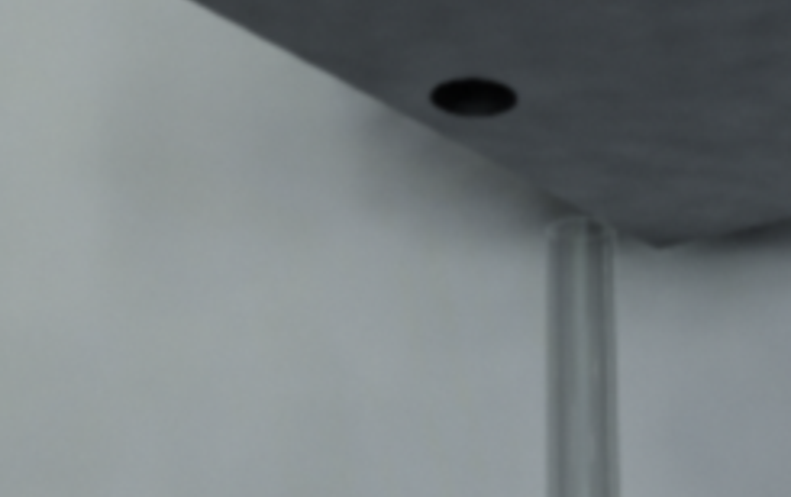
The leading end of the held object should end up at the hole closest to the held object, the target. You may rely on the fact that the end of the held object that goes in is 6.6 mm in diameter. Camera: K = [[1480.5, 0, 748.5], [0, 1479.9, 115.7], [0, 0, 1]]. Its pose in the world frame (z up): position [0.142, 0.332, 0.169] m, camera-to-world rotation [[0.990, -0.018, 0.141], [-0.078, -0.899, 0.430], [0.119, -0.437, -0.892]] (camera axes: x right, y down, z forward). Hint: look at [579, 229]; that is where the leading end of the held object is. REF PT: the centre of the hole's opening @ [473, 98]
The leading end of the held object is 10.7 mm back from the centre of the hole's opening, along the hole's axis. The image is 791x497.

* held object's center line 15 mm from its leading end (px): [581, 380]
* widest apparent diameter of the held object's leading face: 68 px
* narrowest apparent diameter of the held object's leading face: 25 px
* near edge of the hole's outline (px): [472, 78]
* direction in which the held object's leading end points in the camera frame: [-0.06, -0.90, 0.43]
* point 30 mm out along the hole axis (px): [462, 409]
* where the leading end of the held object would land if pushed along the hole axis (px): [579, 129]
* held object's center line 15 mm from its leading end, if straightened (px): [579, 380]

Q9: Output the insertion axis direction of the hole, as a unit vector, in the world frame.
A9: [0.03, 1.00, 0.00]

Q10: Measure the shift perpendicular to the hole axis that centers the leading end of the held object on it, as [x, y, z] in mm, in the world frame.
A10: [-10.1, 0.3, 6.8]

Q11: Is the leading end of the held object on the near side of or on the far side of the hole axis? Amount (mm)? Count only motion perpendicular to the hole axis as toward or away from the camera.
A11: far side, 7 mm

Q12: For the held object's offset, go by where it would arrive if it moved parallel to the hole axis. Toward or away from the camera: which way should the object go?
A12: Toward the camera

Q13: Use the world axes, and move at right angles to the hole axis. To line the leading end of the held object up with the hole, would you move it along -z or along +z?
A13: +z

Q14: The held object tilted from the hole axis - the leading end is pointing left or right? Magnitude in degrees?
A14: left, 1°

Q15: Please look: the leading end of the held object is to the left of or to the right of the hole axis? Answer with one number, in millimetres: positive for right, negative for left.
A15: 10

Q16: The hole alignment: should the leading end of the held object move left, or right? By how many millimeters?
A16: left, 10 mm

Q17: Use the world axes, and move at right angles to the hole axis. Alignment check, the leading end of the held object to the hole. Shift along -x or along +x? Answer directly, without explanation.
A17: -x
